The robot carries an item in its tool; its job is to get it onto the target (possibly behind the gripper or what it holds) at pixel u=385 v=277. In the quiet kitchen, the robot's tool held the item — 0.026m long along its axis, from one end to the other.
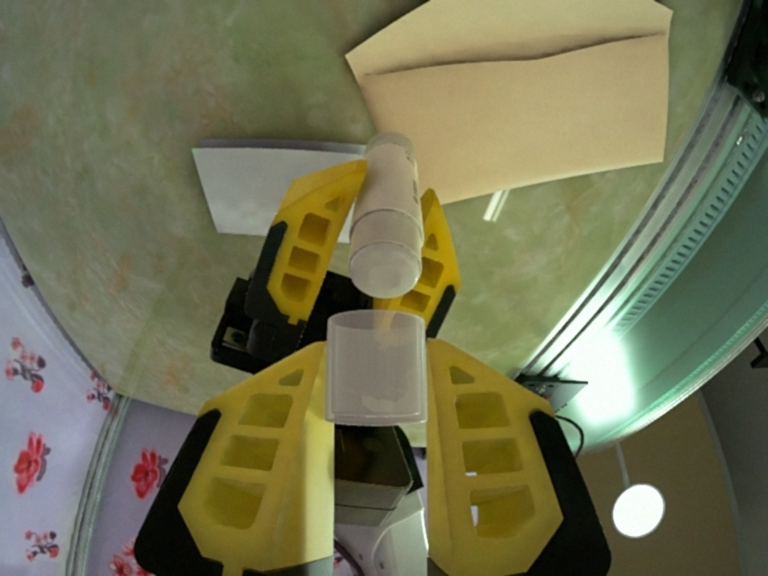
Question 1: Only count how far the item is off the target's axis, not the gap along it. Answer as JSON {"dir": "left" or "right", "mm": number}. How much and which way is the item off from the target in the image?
{"dir": "left", "mm": 2.1}
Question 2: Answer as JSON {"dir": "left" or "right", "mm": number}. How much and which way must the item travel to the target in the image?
{"dir": "right", "mm": 2.1}
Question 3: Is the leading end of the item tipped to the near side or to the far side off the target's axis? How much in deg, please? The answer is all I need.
Near side, 26 degrees
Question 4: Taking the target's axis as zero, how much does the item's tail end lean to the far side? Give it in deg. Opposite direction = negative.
26
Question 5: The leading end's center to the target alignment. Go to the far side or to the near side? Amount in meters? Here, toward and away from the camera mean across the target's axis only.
Near side, 0.0002 m
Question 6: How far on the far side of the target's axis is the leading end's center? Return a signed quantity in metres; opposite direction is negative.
0.0002
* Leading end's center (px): (376, 321)
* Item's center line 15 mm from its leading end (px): (376, 378)
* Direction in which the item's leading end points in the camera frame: [0.00, -0.95, 0.31]
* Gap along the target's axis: 0.0162 m
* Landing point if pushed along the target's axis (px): (377, 278)
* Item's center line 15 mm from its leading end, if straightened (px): (374, 370)
